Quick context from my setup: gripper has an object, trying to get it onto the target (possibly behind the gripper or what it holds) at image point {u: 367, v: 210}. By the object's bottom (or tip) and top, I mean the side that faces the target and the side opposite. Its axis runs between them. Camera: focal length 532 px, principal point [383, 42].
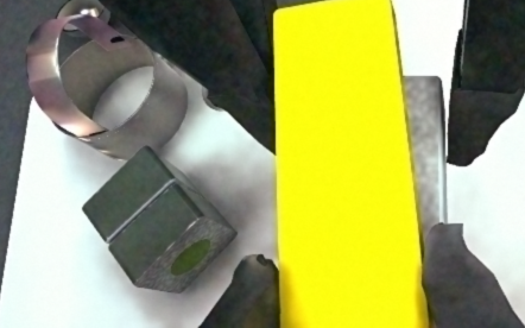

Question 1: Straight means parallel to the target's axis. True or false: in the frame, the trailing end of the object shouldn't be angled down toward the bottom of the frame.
True
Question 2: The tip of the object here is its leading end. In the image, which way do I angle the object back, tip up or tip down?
Tip down
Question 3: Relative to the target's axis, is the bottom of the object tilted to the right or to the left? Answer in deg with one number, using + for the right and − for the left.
+0.5
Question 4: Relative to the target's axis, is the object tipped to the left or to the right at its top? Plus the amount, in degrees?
left, 0.5°
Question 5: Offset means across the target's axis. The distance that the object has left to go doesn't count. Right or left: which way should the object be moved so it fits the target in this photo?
left
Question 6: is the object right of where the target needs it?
yes
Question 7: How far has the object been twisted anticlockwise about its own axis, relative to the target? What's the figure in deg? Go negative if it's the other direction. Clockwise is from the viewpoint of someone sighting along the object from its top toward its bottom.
+9.5
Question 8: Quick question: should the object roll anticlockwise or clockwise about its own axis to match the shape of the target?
clockwise
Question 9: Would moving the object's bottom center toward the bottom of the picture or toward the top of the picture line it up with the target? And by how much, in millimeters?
0 mm
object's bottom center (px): [354, 187]
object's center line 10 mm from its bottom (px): [343, 178]
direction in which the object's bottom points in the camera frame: [0.14, 0.41, 0.90]
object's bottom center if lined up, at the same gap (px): [350, 187]
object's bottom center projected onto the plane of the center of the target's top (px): [371, 210]
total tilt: 5.6°
